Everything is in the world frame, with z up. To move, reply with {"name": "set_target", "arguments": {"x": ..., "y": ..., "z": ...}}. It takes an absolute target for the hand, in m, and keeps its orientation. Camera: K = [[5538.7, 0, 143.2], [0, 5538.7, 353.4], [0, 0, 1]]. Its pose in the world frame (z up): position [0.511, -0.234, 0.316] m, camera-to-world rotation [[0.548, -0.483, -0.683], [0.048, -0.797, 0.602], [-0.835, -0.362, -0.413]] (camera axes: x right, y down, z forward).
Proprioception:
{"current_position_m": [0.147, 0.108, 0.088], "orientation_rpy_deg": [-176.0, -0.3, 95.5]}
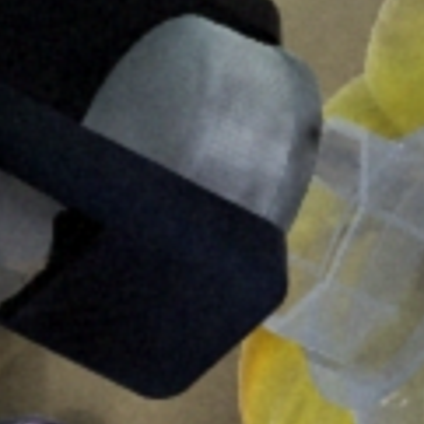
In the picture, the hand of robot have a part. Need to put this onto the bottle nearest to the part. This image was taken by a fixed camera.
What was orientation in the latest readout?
[-176.0, -0.3, 95.5]

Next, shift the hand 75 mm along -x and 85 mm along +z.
{"name": "set_target", "arguments": {"x": 0.072, "y": 0.108, "z": 0.173}}
